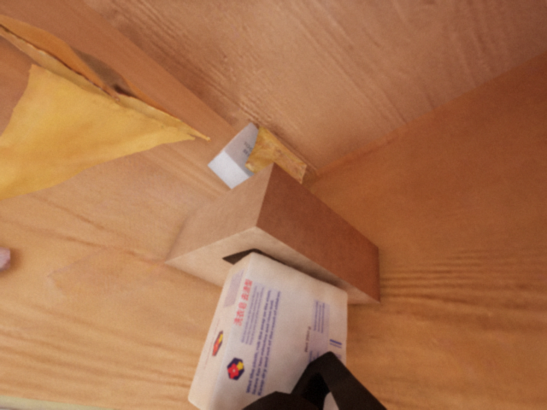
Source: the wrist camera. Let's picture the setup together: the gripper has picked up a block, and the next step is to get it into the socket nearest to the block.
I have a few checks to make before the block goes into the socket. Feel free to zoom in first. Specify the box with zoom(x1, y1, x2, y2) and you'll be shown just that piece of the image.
zoom(170, 160, 420, 410)
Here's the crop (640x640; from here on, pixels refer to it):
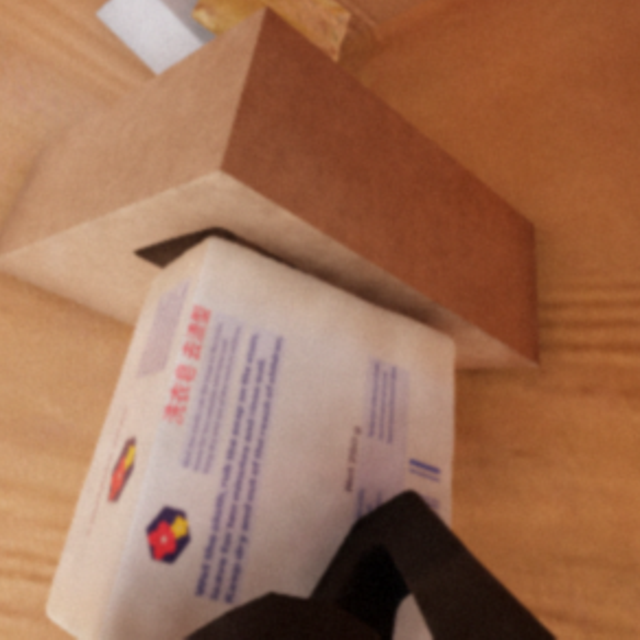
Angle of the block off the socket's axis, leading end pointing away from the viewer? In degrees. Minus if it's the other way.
2
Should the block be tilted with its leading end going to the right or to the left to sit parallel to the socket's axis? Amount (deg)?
1° right
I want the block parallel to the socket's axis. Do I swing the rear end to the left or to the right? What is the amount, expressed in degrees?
1° left
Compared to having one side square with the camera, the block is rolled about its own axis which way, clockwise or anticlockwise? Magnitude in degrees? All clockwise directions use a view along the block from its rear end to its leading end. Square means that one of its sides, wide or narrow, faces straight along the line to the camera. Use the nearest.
29° clockwise
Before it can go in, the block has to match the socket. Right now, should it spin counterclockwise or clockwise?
clockwise
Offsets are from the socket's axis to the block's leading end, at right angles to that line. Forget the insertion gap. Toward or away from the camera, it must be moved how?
Away from the camera
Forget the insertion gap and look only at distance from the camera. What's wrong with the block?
Too close to the camera.
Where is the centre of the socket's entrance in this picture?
[277, 295]
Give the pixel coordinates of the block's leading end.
[301, 300]
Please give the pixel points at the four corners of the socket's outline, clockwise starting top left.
[127, 251], [220, 224], [421, 336], [316, 343]
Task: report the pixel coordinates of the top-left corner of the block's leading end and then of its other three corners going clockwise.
[153, 270], [212, 228], [456, 331], [366, 353]
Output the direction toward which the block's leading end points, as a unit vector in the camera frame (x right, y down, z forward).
[0.19, -0.79, 0.58]
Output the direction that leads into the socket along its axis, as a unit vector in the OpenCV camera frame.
[0.20, -0.81, 0.55]
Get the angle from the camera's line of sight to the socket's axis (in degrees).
72
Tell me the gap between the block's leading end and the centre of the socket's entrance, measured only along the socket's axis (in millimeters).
2.9
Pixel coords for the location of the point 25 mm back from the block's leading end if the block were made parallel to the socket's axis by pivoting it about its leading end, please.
[282, 404]
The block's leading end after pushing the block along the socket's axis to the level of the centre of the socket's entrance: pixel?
[303, 289]
